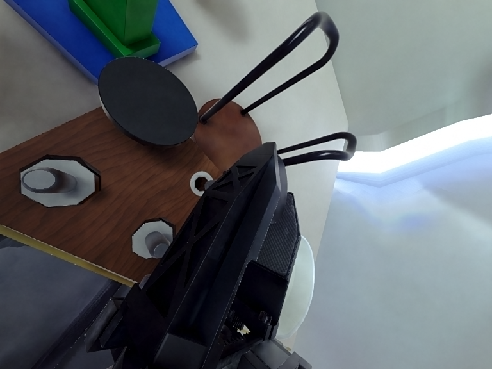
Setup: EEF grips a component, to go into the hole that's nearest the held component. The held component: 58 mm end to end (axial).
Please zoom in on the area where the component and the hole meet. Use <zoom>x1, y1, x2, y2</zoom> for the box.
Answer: <zoom>170, 130, 270, 230</zoom>
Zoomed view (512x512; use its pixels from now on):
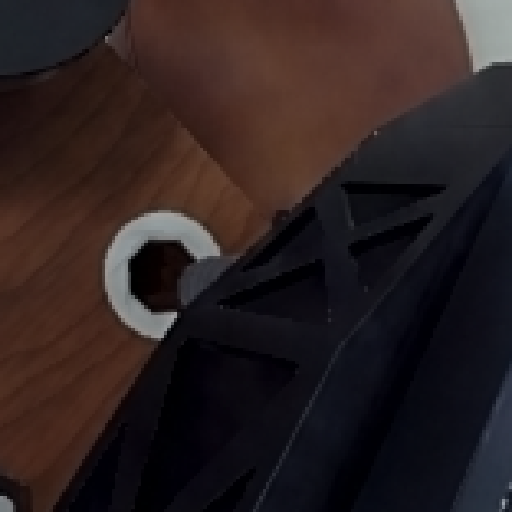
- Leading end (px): [195, 287]
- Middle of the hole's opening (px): [168, 275]
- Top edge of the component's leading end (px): [193, 260]
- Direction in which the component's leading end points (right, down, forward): [-0.83, -0.02, 0.56]
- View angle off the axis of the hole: 26°
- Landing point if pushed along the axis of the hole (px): [183, 288]
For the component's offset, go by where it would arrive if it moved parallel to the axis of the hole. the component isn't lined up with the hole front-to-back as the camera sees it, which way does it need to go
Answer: forward, toward the camera
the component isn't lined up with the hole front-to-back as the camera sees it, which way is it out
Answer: back, away from the camera
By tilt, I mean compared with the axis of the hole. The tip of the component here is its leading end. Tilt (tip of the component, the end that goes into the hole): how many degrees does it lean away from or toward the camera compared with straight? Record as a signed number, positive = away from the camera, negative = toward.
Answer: -13°
